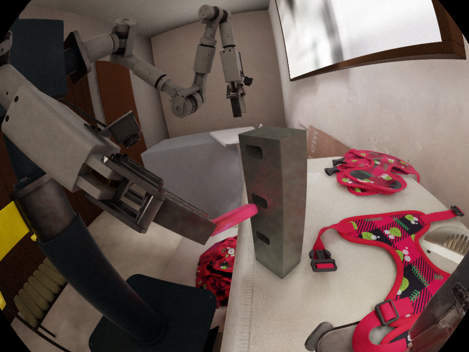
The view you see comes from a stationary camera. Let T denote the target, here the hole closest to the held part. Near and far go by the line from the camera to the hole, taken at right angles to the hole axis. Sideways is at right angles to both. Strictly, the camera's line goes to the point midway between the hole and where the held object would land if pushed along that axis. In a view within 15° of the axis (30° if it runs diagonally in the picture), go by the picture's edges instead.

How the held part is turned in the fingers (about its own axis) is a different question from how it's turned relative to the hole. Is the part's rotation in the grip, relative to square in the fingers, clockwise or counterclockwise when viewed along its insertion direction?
Counterclockwise

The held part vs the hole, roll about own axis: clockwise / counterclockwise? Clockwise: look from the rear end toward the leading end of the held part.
Counterclockwise

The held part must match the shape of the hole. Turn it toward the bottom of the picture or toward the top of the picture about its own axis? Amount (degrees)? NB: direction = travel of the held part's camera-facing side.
Down, 25 degrees

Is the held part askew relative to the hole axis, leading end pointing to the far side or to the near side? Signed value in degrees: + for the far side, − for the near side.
-3

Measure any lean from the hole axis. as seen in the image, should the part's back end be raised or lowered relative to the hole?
it should be lowered.

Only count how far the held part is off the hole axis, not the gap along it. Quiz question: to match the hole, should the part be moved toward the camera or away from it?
Toward it

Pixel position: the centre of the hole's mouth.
(259, 201)

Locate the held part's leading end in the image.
(253, 207)

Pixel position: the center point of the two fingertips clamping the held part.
(202, 226)

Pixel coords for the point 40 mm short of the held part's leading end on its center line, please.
(222, 222)

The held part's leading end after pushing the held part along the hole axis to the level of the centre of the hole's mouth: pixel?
(256, 205)
